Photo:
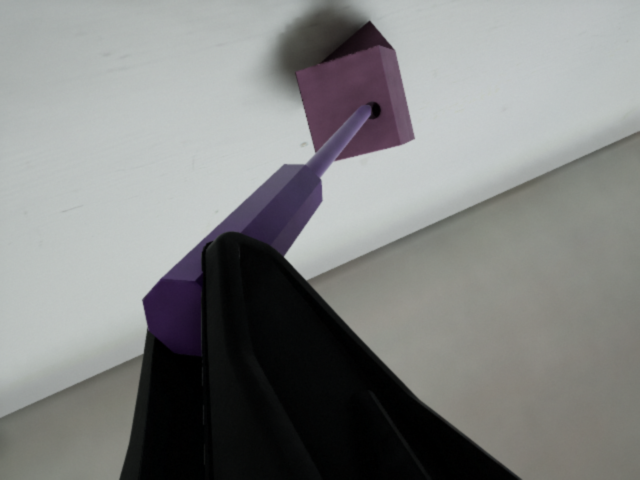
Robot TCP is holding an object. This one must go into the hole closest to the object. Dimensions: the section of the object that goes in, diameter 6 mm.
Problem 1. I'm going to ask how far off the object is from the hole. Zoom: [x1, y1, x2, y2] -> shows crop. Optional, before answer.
[330, 60, 430, 160]
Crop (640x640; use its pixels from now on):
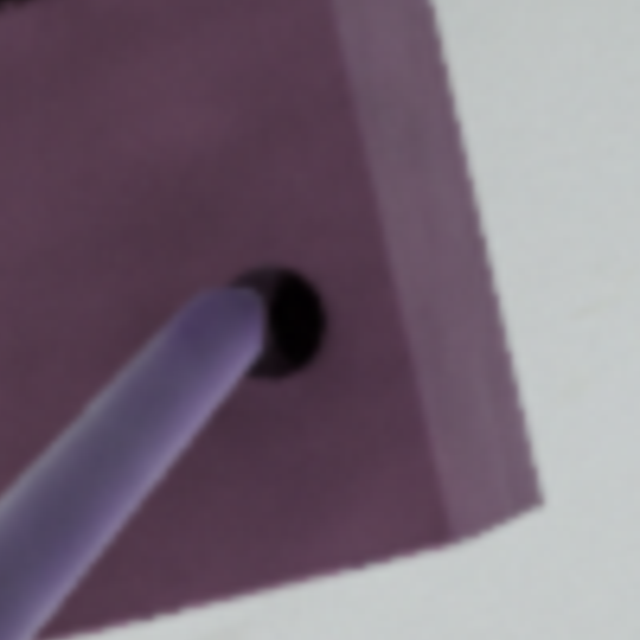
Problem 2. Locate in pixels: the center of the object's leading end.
(248, 299)
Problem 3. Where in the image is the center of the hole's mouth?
(269, 322)
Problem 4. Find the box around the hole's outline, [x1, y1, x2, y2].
[215, 265, 324, 379]
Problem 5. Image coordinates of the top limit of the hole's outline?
(271, 264)
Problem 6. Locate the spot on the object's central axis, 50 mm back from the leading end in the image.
(117, 450)
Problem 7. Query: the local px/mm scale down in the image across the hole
14.0
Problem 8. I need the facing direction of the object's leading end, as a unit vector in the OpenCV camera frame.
[0.24, -0.40, 0.89]
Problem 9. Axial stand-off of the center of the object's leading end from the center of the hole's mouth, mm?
Can't tell exactly when looking along the axis: roughly 0 to 22 mm. A look from the side would settle it.
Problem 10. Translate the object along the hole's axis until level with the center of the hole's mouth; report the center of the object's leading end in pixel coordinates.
(259, 298)
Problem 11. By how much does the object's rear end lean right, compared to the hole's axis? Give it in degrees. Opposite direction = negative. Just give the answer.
5.3
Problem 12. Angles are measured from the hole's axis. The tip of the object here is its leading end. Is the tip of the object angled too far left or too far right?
Too far left
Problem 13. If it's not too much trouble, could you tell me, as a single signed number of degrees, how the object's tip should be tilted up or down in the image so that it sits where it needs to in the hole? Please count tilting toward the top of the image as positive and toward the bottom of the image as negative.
-8.7°
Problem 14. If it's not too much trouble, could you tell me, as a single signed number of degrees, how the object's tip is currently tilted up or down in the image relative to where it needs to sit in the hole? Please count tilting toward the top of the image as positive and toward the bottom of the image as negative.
+8.7°
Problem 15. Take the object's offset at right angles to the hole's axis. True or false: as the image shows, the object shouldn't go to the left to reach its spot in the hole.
True
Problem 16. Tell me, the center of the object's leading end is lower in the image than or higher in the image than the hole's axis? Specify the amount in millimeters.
higher, 2 mm
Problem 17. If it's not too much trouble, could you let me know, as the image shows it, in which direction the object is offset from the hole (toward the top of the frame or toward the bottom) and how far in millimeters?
Toward the top of the frame, 2 mm
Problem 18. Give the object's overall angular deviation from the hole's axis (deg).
10.2°
